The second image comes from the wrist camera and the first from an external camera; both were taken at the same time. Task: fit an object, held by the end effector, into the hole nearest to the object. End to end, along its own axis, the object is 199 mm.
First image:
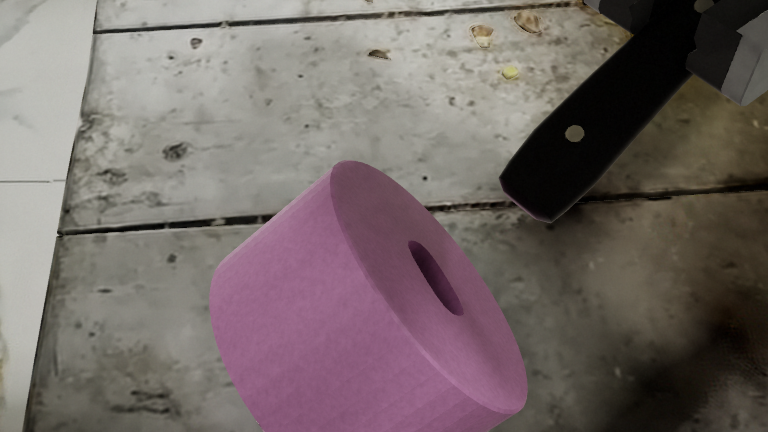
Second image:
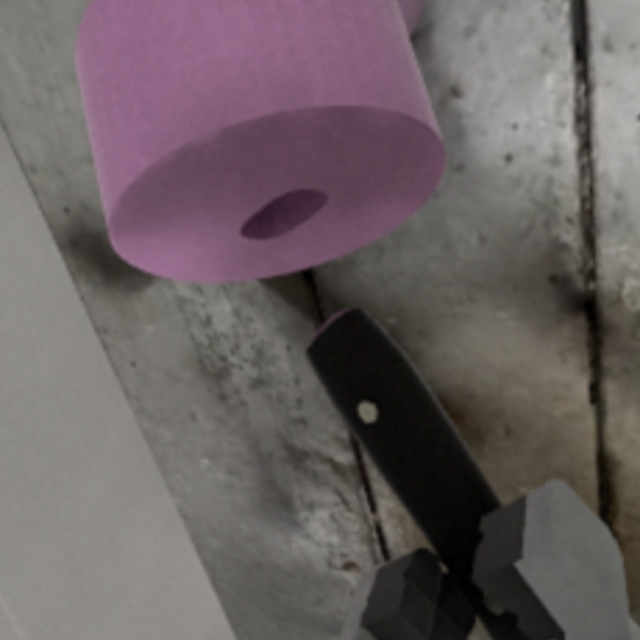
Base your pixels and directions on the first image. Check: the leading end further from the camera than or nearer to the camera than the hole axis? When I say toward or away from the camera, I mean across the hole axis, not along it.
further

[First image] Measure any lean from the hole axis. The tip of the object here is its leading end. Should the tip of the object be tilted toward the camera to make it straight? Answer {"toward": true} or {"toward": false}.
{"toward": false}

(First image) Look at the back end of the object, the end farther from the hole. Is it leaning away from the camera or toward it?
Away

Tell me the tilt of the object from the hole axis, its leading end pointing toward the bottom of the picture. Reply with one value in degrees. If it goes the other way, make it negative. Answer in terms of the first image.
8

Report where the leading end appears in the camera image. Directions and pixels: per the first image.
(516, 204)

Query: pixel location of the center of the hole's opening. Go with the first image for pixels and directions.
(435, 277)

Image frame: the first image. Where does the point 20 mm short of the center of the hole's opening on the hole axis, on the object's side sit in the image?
(503, 227)

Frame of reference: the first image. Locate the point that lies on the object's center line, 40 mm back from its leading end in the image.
(642, 80)

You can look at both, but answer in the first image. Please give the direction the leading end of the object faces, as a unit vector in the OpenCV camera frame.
[-0.71, 0.70, 0.03]

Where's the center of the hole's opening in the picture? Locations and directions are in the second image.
(283, 216)

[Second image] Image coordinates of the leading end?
(330, 322)

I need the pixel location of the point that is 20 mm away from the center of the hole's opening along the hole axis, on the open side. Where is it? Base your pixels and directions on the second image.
(306, 304)

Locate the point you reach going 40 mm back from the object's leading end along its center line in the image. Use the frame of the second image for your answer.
(442, 495)

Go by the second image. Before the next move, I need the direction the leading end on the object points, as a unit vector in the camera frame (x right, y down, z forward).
[-0.53, -0.83, 0.19]

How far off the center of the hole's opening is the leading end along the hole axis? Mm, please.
25.1 mm

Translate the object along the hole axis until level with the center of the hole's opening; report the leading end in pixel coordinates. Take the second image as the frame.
(300, 209)

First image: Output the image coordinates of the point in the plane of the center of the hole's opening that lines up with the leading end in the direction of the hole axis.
(432, 266)
